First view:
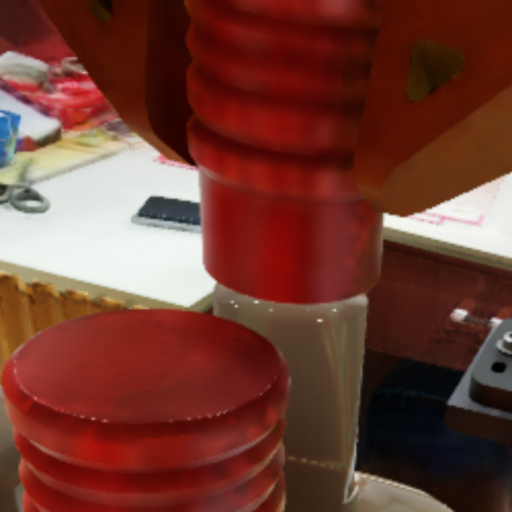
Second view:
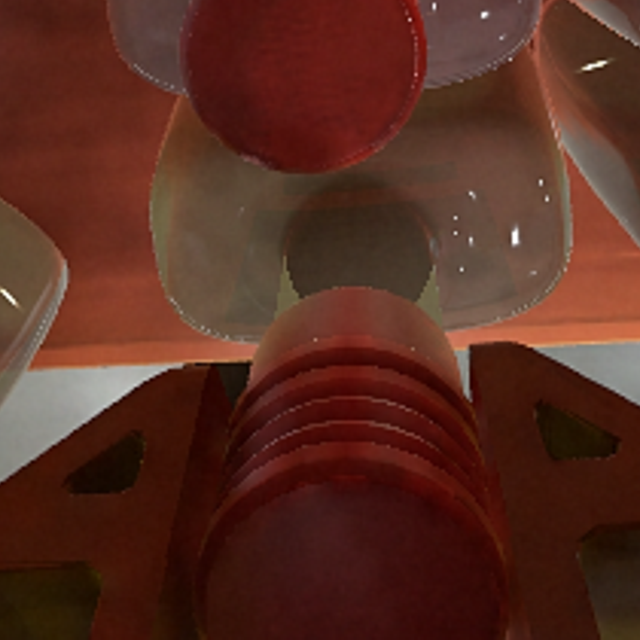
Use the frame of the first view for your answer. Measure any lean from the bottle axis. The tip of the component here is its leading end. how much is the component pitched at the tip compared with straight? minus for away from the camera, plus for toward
-2°
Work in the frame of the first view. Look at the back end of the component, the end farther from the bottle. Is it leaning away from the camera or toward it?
Toward it
